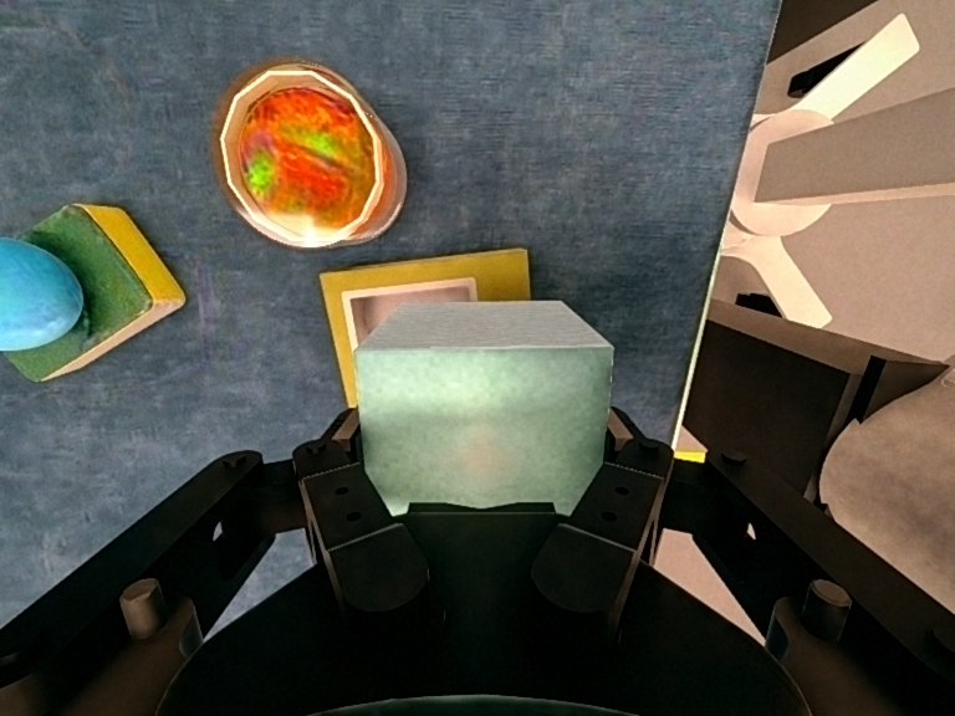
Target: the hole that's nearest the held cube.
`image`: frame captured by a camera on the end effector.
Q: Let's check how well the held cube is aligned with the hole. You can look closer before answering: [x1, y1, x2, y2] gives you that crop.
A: [330, 200, 750, 620]
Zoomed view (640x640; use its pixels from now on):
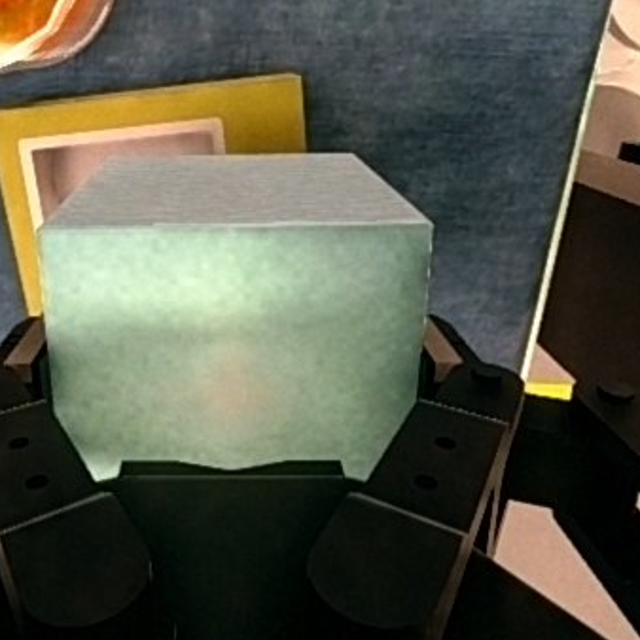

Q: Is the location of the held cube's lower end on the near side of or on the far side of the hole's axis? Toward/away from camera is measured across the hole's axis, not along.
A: Near side

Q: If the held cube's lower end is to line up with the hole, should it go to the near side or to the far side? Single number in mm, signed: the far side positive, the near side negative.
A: +16.4

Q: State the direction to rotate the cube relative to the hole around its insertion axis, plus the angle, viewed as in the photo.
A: counterclockwise, 5.5°

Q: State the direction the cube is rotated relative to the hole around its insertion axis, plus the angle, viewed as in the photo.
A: clockwise, 5.5°

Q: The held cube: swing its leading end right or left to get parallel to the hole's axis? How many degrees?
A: 0.4 deg left

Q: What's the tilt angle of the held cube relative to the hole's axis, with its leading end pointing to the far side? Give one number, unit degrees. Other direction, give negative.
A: +0.2

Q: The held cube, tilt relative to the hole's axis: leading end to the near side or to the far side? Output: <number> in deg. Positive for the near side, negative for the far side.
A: -0.2

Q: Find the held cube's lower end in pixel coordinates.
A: [230, 272]

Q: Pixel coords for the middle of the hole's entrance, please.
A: [134, 229]

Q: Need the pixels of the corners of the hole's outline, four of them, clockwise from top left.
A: [28, 149], [211, 129], [232, 303], [63, 320]

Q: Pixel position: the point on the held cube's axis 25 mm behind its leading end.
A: [230, 305]

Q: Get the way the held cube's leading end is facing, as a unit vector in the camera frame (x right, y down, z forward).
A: [0.01, -0.29, 0.96]

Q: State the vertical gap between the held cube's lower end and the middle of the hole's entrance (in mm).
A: 68.2

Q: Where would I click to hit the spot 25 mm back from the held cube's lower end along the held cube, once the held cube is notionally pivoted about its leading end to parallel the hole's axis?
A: [231, 305]

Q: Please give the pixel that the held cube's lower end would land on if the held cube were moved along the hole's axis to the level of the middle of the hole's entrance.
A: [229, 214]
